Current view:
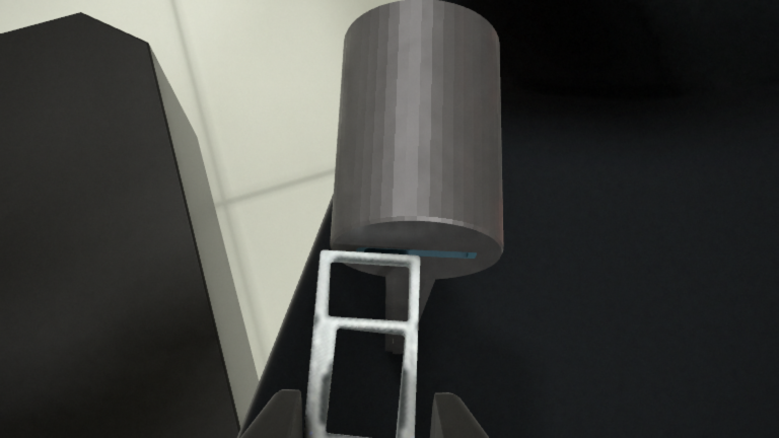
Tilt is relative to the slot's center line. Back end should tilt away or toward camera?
toward
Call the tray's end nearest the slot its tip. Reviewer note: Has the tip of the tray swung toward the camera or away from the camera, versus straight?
The tip has swung 1.7° toward the camera.
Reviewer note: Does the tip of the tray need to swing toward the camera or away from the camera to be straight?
The tip needs to swing 1.7° away from the camera.
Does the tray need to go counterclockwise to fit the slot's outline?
Yes
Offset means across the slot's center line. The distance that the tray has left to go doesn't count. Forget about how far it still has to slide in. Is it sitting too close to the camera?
Yes
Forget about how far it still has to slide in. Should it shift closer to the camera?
No
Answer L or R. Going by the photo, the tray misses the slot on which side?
L
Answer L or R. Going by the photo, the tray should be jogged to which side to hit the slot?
R
